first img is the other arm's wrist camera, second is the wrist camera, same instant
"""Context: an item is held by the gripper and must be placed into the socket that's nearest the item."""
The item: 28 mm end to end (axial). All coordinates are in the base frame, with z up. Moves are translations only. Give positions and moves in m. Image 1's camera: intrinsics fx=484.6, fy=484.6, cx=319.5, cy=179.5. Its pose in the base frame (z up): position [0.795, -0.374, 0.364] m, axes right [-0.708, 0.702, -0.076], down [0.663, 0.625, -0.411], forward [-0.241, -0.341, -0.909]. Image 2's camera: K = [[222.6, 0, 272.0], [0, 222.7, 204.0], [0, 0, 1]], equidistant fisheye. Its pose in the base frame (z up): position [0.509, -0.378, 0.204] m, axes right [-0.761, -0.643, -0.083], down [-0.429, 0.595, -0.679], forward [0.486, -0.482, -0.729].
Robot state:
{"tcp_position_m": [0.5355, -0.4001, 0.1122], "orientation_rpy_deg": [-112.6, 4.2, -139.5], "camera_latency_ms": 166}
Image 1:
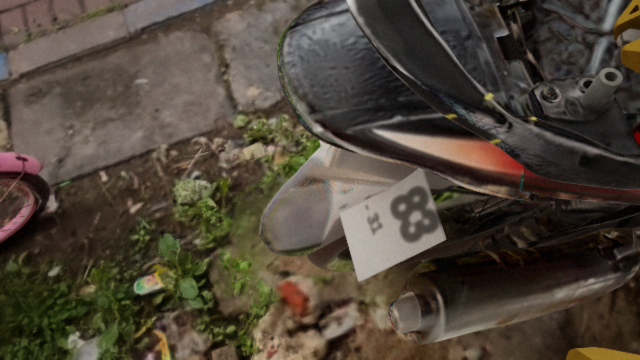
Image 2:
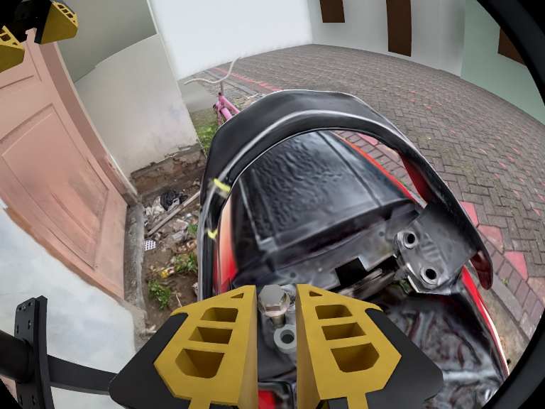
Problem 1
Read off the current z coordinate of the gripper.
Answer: 0.1122 m

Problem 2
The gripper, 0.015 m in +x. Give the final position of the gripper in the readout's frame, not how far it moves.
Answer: [0.5505, -0.4001, 0.1122]

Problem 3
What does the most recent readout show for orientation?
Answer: [-112.6, 4.2, -139.5]
